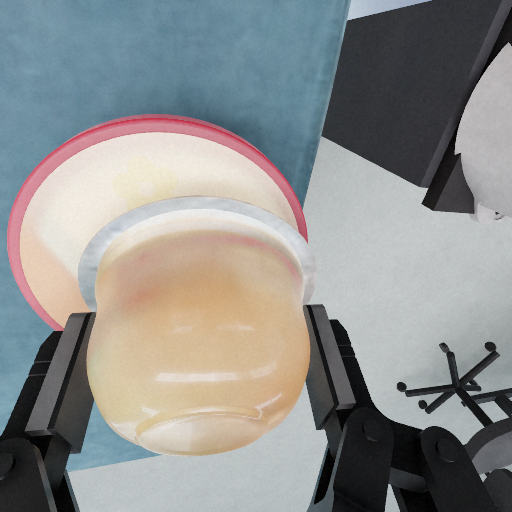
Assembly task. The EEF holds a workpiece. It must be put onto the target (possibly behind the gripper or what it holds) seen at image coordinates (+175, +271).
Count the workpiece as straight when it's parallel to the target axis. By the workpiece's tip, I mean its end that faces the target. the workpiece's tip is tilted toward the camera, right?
yes
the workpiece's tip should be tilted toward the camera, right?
no
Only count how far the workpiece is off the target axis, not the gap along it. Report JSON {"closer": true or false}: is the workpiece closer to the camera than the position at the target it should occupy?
{"closer": false}
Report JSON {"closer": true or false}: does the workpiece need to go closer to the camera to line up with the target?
{"closer": true}
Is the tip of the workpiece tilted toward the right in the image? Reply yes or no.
yes
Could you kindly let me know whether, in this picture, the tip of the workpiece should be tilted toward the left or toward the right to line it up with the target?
The tip should be tilted toward the left.
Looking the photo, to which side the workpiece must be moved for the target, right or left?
Left
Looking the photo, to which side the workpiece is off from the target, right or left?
Right
